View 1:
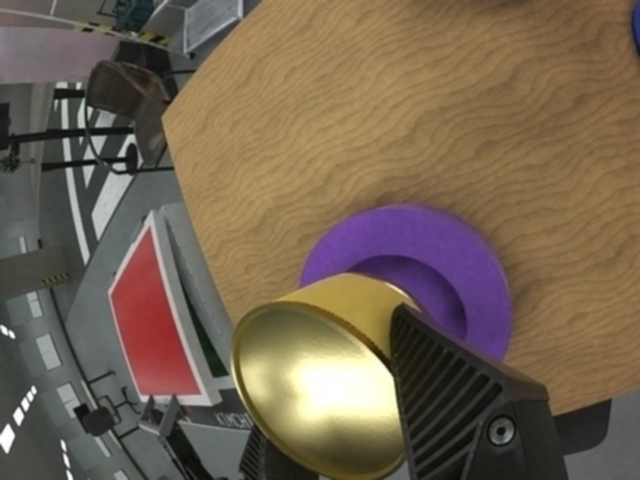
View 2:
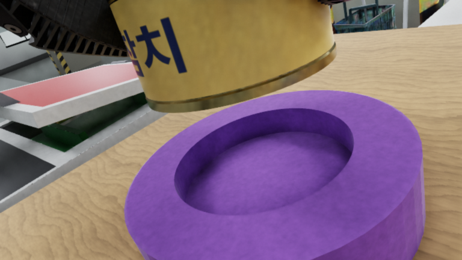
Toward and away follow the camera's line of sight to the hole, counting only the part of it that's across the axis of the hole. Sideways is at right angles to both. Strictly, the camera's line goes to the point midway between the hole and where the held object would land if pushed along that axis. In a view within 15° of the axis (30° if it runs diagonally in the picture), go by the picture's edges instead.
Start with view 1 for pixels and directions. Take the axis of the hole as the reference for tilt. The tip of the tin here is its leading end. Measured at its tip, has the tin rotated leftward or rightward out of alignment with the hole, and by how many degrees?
Rightward, 4°
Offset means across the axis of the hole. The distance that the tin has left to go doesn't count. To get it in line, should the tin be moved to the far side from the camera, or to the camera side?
To the far side from the camera, 1 mm.
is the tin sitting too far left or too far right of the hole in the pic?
too far left
